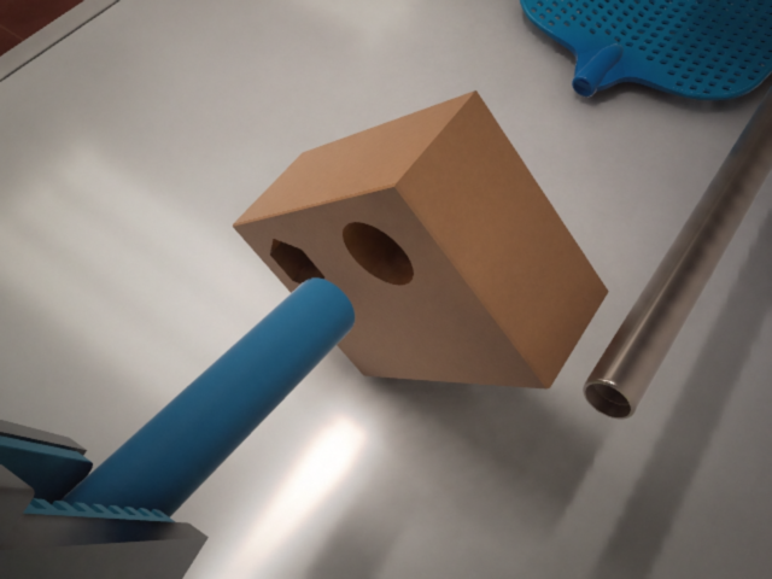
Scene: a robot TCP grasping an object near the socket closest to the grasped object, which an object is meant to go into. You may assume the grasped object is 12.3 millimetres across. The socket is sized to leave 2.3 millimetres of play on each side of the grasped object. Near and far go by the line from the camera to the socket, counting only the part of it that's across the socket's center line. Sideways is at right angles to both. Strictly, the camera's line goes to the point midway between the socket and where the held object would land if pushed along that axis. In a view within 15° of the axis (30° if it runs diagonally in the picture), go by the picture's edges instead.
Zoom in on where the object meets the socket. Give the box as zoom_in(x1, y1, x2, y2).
zoom_in(10, 90, 490, 570)
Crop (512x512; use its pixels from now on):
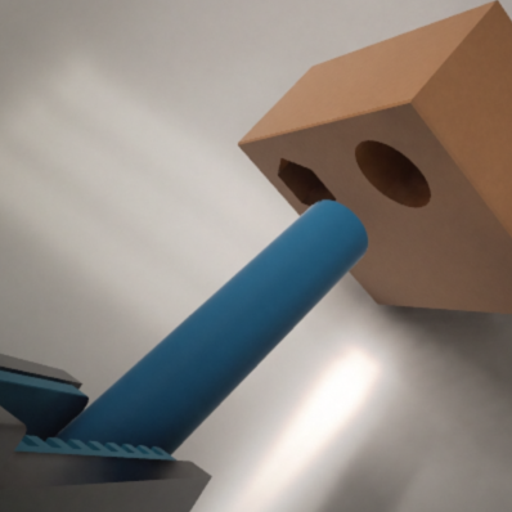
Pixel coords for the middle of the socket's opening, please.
[392, 174]
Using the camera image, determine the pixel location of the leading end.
[339, 229]
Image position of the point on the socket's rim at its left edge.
[356, 145]
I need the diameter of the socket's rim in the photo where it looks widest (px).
91 px
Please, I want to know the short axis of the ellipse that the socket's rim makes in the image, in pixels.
44 px
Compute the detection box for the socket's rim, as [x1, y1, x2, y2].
[355, 140, 430, 207]
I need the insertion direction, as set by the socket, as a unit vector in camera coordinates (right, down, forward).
[0.55, -0.70, 0.45]
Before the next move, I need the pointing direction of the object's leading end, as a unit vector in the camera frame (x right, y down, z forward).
[0.52, -0.54, 0.66]
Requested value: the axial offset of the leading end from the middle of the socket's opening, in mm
16.8 mm
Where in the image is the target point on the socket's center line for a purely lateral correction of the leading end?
[338, 239]
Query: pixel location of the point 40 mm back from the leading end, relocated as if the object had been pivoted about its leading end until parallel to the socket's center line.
[183, 417]
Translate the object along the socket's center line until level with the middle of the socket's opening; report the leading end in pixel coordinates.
[394, 163]
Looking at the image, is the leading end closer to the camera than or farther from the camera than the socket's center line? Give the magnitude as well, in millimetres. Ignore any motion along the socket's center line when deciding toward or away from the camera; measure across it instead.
closer, 4.0 mm
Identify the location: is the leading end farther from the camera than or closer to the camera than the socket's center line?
closer
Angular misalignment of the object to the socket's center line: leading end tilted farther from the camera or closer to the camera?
farther
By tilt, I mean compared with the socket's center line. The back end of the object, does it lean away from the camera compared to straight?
No
